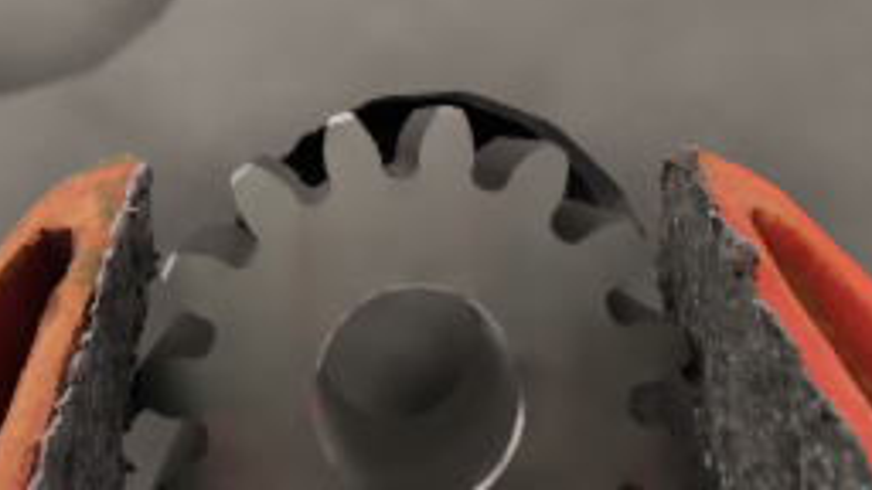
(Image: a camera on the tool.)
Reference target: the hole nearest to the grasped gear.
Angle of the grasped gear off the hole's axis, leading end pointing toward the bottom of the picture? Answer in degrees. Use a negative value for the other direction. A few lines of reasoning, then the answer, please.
Leading end at (395, 332)
20 mm back along its center line: (412, 380)
If it were straight, that would be at (410, 374)
The difference has a component of 6.1 px toward the bottom of the picture
At about 13.74 px/mm, that's 6.1 / 13.74 = 0.4 mm
Its back end leans asin(0.4 / 20) = 1° that way, so its leading end points toward the top of the picture
Final answer: -1
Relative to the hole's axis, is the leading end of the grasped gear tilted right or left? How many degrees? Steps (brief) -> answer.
Leading end at (395, 332)
20 mm back along its center line: (412, 380)
If it were straight, that would be at (410, 374)
The difference has a component of 1.7 px right
At about 12.71 px/mm, that's 1.7 / 12.71 = 0.1 mm
Its back end leans asin(0.1 / 20) = 0° that way
Final answer: 0°
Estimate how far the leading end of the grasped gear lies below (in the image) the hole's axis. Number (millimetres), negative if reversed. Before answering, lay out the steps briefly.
Leading end at (395, 332), hole at (440, 322)
Gap along the axis ≈ 7.1 mm
Pushed straight in, it lands at (390, 321)
Its miss has a component of 1.7 px toward the top of the picture
Scale that way ≈ 10.39 px/mm
Offset = 1.7 / 10.39 = 0.2 mm
Final answer: -0.2
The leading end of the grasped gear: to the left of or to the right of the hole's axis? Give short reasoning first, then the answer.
Leading end at (395, 332), hole at (440, 322)
Gap along the axis ≈ 7.1 mm
Pushed straight in, it lands at (390, 321)
Its miss has a component of 49.2 px left
Scale that way ≈ 9.71 px/mm
Offset = 49.2 / 9.71 = 5.1 mm
Final answer: left
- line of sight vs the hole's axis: 10°
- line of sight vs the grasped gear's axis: 11°
